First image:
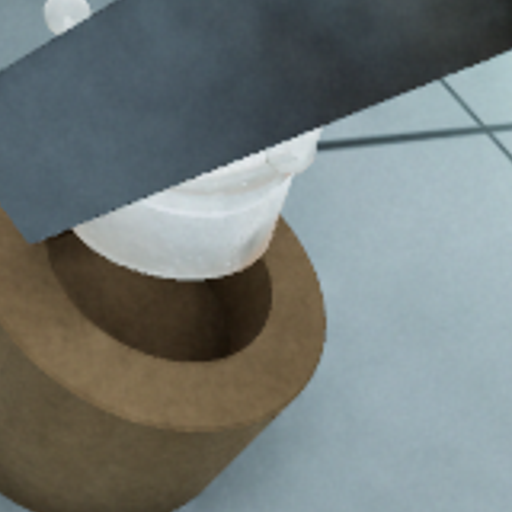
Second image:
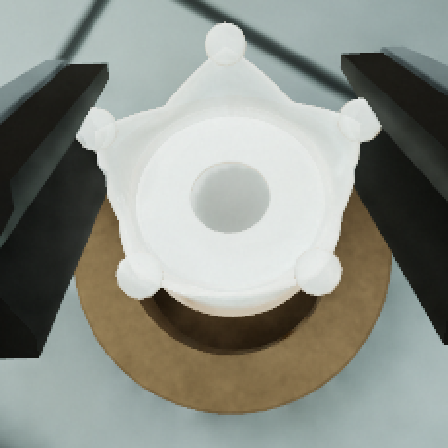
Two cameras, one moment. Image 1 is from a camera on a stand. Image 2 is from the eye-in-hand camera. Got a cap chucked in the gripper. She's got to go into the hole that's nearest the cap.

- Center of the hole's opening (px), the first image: (165,258)
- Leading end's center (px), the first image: (168,207)
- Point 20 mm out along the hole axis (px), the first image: (209,186)
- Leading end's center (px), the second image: (232,225)
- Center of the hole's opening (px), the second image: (228,250)
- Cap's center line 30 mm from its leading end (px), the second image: (226,159)
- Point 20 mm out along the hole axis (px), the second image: (220,242)
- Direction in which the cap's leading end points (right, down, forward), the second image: [0.06, 0.35, 0.93]
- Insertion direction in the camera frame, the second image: [0.10, 0.11, 0.99]
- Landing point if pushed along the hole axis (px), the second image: (235,231)
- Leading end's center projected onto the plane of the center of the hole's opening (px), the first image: (149,240)
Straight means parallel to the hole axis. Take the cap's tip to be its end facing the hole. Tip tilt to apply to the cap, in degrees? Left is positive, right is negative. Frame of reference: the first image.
+14°
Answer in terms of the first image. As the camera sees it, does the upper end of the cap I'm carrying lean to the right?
No
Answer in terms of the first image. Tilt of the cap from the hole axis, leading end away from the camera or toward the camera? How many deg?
Toward, 3°
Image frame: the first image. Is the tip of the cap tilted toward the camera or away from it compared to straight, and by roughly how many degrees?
Toward the camera, 3°
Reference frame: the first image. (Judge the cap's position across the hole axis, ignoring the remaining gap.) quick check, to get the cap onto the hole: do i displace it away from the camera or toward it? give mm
toward the camera, 1.9 mm
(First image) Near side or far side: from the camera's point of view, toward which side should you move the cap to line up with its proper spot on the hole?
Near side
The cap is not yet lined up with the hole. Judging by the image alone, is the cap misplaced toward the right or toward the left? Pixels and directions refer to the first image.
Toward the left
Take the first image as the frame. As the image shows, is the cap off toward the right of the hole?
No
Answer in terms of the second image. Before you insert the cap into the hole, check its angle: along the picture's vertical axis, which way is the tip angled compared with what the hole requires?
Down
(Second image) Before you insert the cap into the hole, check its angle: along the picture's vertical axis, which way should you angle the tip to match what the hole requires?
Up
